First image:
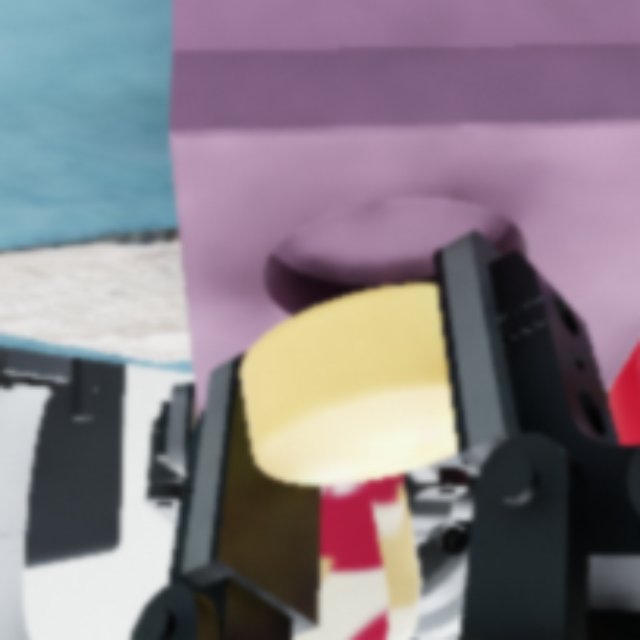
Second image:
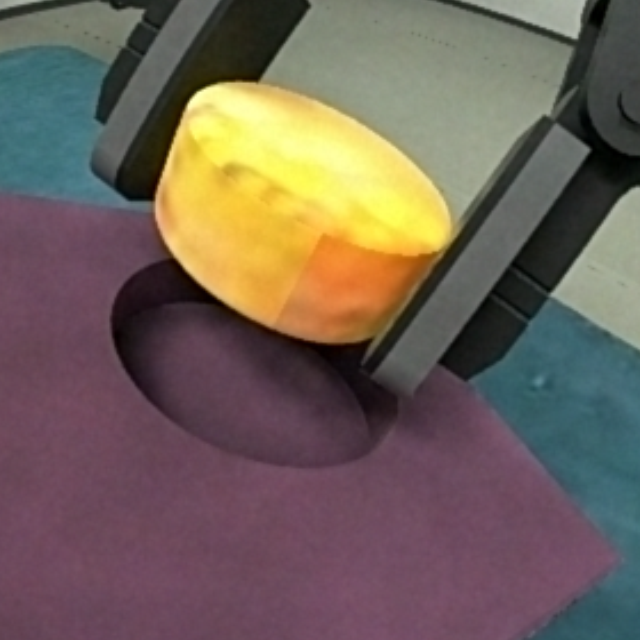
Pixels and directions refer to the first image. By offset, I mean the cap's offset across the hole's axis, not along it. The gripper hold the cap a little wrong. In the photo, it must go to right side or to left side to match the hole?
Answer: Right side
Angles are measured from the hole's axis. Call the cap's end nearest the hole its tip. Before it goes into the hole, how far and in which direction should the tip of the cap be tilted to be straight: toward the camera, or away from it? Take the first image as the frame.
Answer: 3.9° away from the camera
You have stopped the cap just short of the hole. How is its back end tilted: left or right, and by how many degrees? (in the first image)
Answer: Right, 7.6°
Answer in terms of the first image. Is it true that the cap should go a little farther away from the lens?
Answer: Yes
